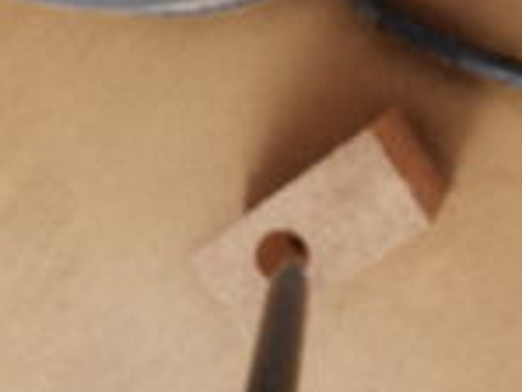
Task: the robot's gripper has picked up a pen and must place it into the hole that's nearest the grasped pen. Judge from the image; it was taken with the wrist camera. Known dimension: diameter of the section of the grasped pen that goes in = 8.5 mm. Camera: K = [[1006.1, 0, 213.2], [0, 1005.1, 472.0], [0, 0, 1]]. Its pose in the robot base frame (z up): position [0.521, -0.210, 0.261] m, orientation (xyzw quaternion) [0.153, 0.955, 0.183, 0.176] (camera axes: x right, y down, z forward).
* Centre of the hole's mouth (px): x=281, y=257
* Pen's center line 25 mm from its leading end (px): x=285, y=307
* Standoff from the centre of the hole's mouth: 8.9 mm
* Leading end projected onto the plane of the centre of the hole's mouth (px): x=302, y=252
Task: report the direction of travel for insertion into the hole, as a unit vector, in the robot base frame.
[0.00, 0.00, -1.00]
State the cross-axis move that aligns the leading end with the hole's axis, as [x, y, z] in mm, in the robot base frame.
[4.7, -0.5, 0.0]
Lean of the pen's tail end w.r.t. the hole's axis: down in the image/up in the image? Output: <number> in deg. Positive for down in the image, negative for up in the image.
7
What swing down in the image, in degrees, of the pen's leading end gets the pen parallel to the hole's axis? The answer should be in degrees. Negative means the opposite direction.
7
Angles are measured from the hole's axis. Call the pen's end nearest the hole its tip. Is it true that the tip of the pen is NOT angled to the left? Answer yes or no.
no
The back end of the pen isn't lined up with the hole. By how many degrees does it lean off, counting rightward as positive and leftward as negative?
+9°
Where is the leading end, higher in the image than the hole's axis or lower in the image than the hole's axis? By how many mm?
1.3 mm higher
